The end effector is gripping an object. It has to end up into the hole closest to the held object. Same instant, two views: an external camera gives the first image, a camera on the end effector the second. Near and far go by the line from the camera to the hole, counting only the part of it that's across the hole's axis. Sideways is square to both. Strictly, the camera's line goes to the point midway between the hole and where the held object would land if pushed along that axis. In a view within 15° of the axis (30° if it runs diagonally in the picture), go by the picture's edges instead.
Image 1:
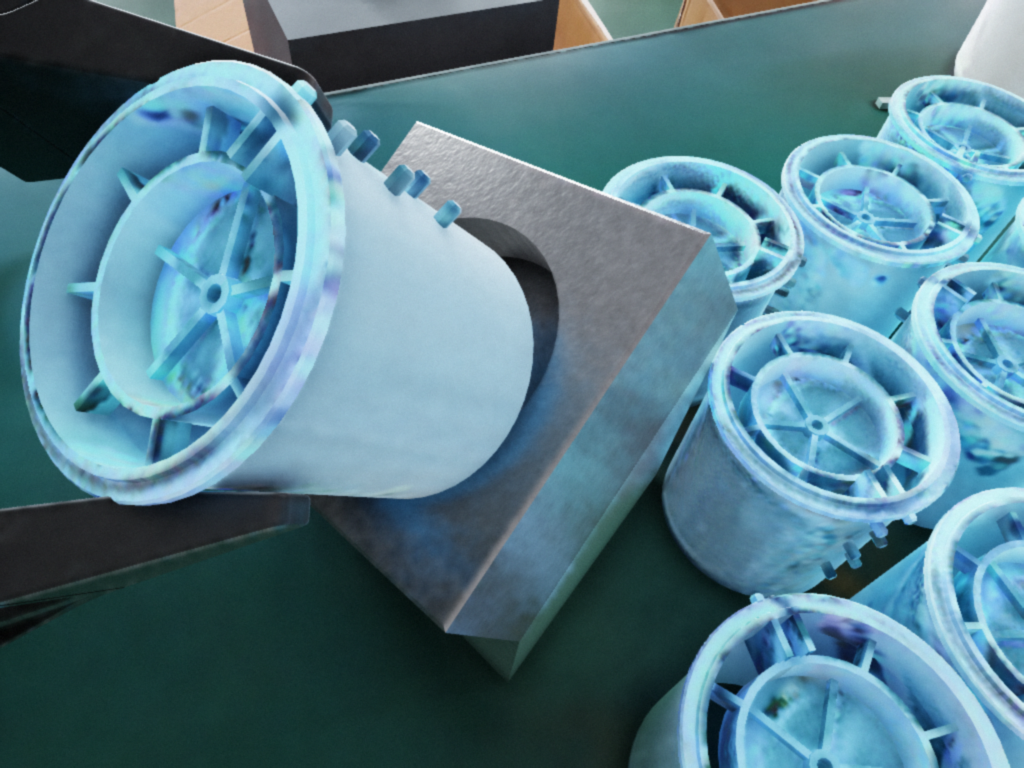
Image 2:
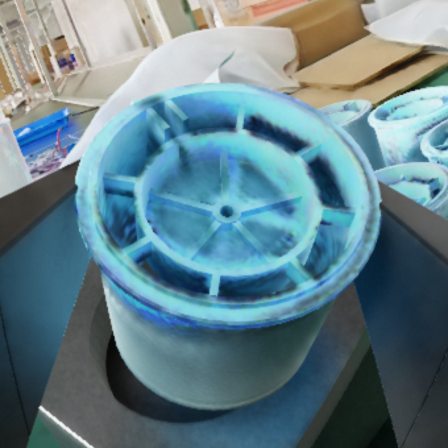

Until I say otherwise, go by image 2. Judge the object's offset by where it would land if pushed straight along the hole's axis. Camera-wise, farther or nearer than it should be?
Nearer

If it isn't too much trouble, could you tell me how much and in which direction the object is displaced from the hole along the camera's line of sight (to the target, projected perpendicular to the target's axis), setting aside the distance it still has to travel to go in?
2 mm toward the camera

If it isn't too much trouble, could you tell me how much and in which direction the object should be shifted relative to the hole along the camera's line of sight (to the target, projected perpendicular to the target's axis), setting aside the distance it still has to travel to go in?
2 mm away from the camera

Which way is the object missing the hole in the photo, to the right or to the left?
It's missing it to the right.

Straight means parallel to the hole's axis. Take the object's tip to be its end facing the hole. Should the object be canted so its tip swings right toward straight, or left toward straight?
Right

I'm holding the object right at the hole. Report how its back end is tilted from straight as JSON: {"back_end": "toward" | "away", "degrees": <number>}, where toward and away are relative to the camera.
{"back_end": "toward", "degrees": 5.1}
